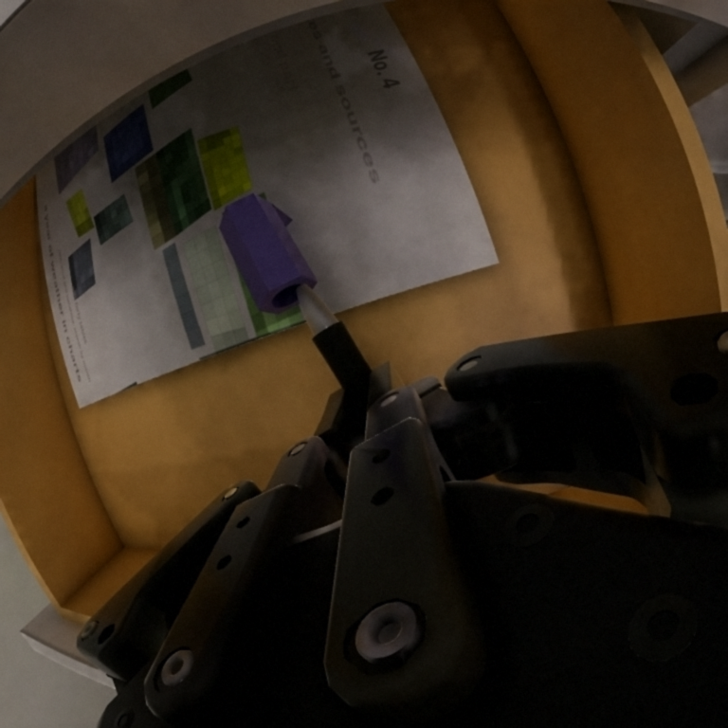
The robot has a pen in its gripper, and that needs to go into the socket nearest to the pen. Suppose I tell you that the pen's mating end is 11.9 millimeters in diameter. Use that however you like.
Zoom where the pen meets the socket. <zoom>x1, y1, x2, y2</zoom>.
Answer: <zoom>210, 190, 390, 370</zoom>
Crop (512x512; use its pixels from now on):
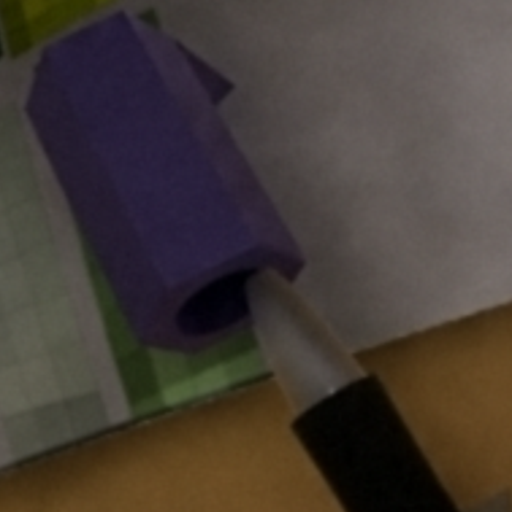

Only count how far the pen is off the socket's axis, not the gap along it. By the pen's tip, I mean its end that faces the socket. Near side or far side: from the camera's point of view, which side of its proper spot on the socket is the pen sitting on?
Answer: Near side

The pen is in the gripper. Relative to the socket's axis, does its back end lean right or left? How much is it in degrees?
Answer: right, 2 degrees

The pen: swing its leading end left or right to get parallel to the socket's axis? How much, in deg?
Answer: right, 2 degrees

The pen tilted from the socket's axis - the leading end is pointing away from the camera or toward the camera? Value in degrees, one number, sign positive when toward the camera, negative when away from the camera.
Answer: +14

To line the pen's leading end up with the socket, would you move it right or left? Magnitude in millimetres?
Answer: left, 5 mm
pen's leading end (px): (257, 275)
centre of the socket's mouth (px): (223, 303)
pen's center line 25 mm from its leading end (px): (369, 459)
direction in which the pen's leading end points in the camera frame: [-0.52, -0.85, -0.05]
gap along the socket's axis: 1 mm
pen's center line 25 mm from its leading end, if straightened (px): (361, 455)
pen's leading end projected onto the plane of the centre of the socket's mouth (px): (252, 266)
